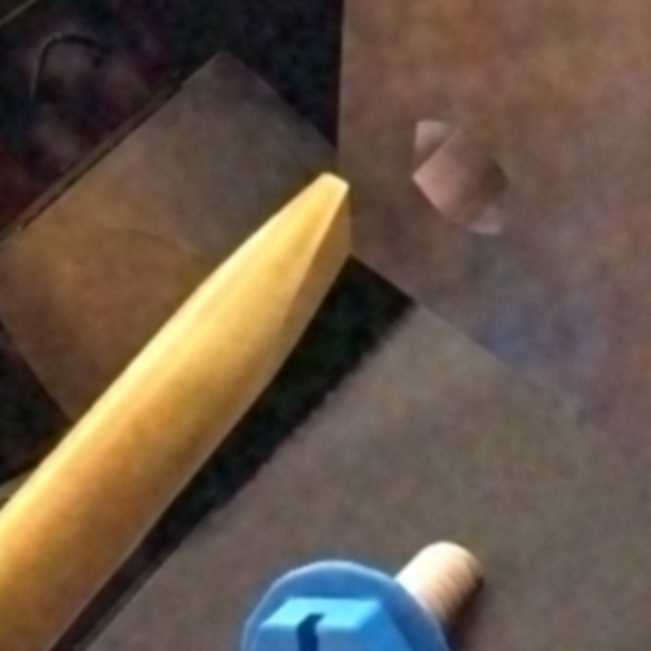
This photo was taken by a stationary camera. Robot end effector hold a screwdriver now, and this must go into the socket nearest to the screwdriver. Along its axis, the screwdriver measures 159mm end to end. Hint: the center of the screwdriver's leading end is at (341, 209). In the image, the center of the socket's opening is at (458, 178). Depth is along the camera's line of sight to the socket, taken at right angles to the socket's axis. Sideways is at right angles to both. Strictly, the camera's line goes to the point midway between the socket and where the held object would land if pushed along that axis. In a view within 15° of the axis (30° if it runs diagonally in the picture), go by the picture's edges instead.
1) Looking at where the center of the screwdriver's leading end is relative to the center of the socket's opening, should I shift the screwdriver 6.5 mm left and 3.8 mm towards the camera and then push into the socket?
No. That move goes the wrong way. Tilt the screwdriver's tail end 4° left and 4° towards the camera, pivoting on its leading end. Move the screwdriver 6.5 mm right and 3.8 mm towards the camera. Then guide it straight in.

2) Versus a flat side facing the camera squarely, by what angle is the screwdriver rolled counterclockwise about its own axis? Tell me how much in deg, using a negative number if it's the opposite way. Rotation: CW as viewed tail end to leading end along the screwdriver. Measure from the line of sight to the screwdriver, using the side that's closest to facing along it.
22

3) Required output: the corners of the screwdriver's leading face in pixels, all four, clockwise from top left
(325, 167), (352, 184), (356, 248), (330, 231)

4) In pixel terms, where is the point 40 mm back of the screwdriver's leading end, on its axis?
(79, 514)

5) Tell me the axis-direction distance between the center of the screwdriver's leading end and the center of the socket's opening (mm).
10.5 mm

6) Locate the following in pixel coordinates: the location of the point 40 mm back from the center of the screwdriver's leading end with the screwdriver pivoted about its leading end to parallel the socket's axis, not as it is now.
(64, 489)

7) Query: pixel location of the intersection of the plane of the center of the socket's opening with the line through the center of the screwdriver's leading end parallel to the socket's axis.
(401, 147)
